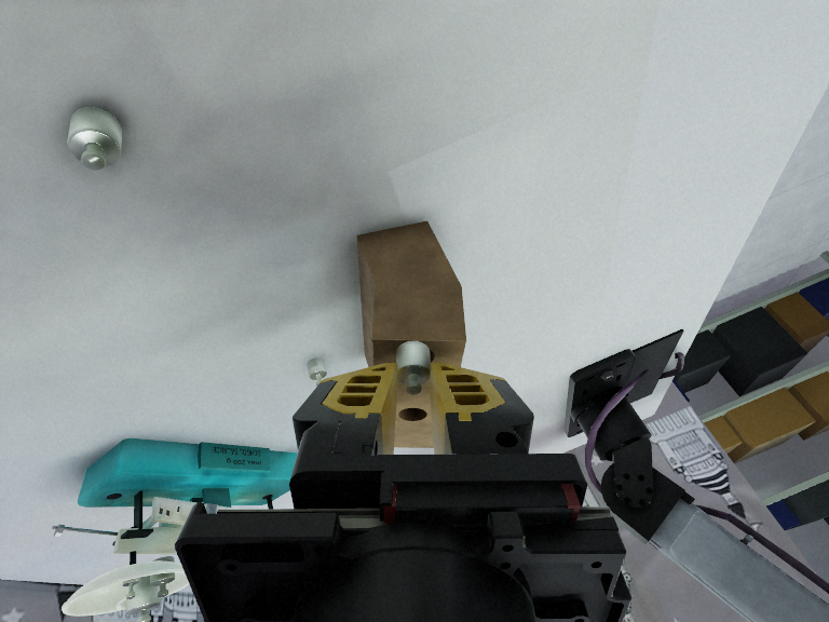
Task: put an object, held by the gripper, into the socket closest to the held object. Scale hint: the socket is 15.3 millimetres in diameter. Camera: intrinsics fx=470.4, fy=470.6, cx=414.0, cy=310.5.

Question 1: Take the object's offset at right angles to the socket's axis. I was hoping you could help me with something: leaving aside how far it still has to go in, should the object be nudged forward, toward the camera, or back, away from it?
back
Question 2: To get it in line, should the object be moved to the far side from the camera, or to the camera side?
To the far side from the camera, 5.5 mm.
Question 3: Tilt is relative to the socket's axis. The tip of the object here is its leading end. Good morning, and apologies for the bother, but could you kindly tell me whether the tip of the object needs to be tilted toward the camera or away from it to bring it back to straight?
Toward
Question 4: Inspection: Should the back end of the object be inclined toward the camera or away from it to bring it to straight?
The back end should be inclined 5° away from the camera.
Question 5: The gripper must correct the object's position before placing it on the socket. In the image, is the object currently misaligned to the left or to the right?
To the left
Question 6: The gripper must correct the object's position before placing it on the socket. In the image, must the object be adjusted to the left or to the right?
To the right
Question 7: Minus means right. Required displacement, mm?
-1.9 mm
